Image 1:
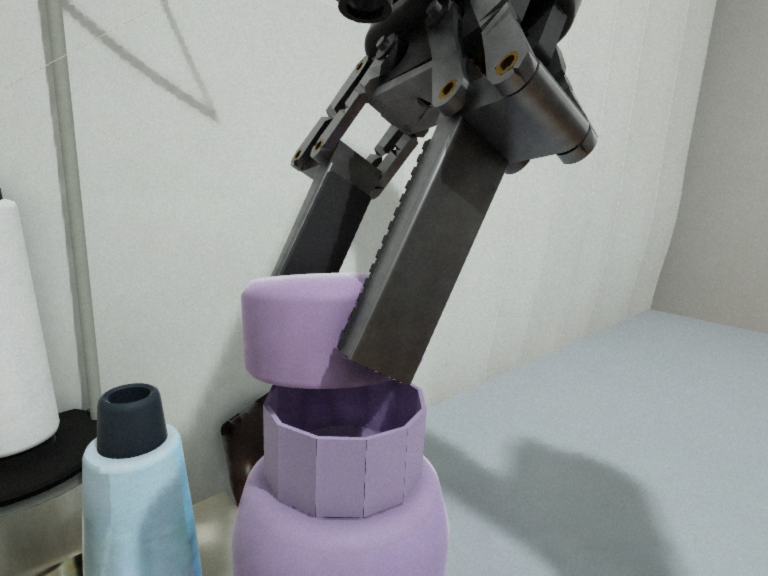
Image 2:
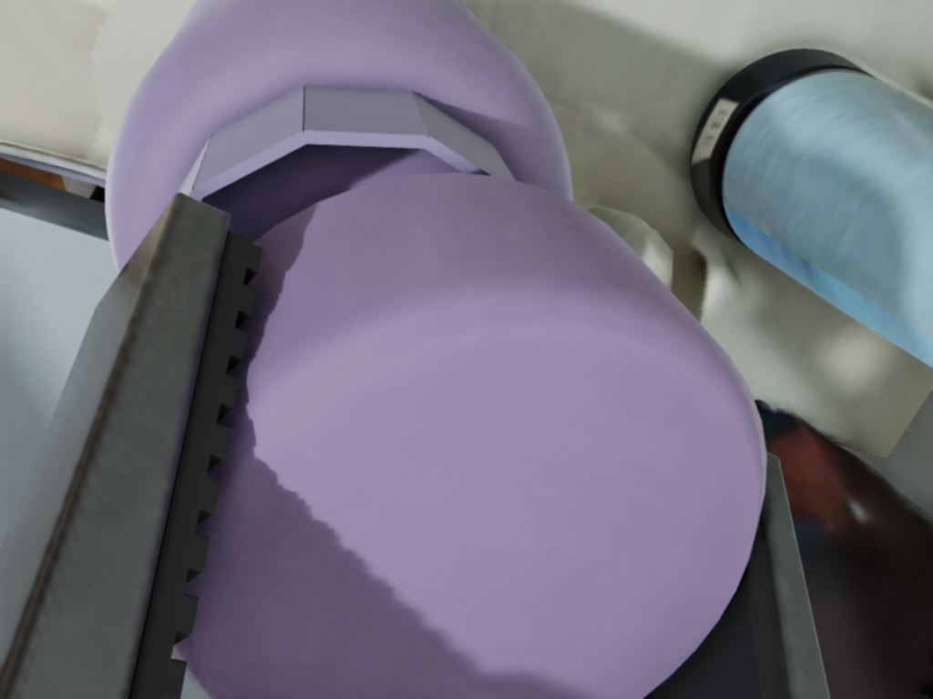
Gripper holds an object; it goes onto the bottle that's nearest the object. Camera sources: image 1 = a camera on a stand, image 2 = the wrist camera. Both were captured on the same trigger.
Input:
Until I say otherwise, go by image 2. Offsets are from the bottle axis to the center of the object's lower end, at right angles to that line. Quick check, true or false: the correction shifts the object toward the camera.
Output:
True
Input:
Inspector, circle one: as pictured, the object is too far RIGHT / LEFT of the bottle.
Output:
Right
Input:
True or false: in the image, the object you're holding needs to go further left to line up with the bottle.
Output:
True
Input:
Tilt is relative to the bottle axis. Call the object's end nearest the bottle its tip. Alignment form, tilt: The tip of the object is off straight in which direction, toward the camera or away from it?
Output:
The tip is off straight by 5.8° toward the camera.
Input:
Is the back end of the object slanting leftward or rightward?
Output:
It slants rightward.
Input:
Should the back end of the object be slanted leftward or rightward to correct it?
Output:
It should be slanted leftward.
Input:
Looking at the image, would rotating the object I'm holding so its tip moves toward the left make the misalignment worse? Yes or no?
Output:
Yes
